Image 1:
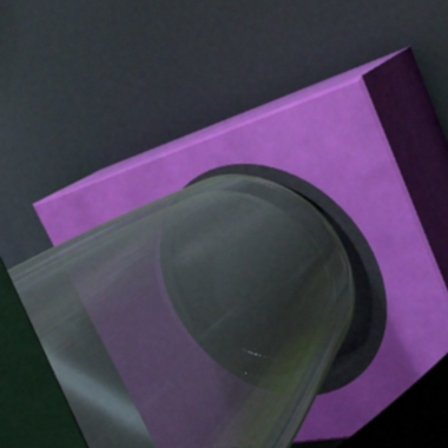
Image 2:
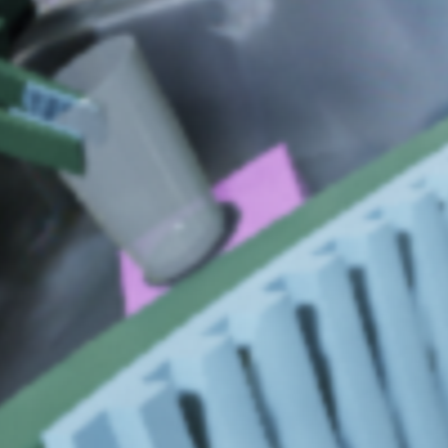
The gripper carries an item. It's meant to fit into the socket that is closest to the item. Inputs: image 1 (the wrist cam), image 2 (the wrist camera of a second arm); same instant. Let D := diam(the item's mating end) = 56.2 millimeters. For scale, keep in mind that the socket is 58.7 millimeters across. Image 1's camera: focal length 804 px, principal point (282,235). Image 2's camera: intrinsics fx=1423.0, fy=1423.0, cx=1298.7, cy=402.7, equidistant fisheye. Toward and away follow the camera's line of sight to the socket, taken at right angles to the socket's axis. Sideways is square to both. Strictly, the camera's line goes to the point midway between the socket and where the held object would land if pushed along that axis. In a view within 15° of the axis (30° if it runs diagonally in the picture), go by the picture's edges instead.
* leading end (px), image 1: (258,271)
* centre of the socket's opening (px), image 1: (266,285)
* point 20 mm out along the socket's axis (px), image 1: (226,322)
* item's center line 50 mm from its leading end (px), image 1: (146,378)
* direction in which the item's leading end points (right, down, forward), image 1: [0.43, -0.39, 0.81]
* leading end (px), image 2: (186,246)
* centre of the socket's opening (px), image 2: (192,244)
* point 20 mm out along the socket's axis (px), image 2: (174,215)
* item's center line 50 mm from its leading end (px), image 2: (137,174)
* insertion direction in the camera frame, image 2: [0.05, 0.67, 0.74]
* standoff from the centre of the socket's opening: 3.4 mm
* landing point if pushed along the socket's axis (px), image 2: (189,250)
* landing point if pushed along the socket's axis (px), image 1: (265,266)

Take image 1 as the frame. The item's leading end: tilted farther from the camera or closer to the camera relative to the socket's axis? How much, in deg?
farther, 1.4°

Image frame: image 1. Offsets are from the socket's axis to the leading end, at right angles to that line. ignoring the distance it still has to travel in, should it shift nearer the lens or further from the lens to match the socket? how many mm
further from the lens, 4.2 mm

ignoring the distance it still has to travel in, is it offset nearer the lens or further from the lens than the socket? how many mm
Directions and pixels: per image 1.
nearer the lens, 4.2 mm
